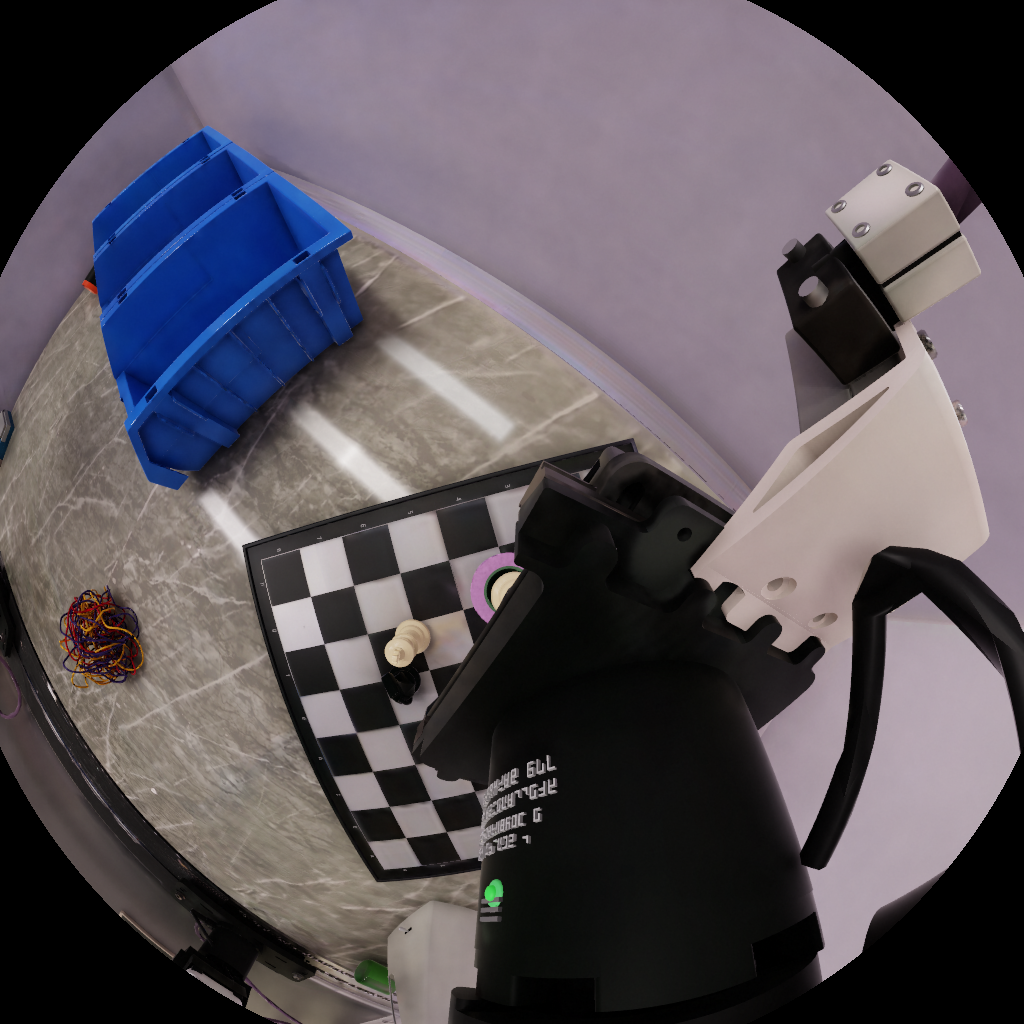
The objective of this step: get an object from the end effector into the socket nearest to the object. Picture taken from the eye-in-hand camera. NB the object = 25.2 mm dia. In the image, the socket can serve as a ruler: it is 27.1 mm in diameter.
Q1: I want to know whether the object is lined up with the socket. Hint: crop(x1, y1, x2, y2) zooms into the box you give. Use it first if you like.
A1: crop(450, 520, 550, 620)
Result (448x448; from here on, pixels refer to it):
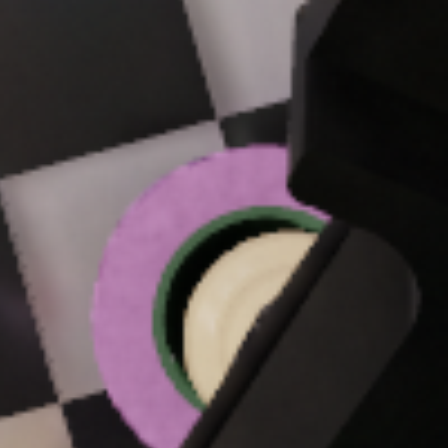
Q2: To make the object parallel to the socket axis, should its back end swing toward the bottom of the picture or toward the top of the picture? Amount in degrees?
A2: Hard to tell from this view: somewhere between 15° up and 32° down. A closer look or another angle would help.
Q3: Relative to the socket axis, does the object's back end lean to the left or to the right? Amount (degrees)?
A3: Hard to tell from this view: somewhere between 15° left and 32° right. I'd look again from closer, or from another side.
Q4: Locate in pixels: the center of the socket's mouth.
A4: (267, 319)
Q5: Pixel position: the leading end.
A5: (285, 335)
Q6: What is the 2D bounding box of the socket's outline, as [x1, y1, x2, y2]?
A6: [163, 217, 369, 421]
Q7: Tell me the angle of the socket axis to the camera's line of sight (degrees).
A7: 7
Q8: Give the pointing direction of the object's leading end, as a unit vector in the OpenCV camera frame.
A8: [-0.21, 0.06, 0.98]
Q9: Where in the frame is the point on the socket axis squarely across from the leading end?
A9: (282, 333)
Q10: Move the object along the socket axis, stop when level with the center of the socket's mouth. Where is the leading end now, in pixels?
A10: (269, 321)
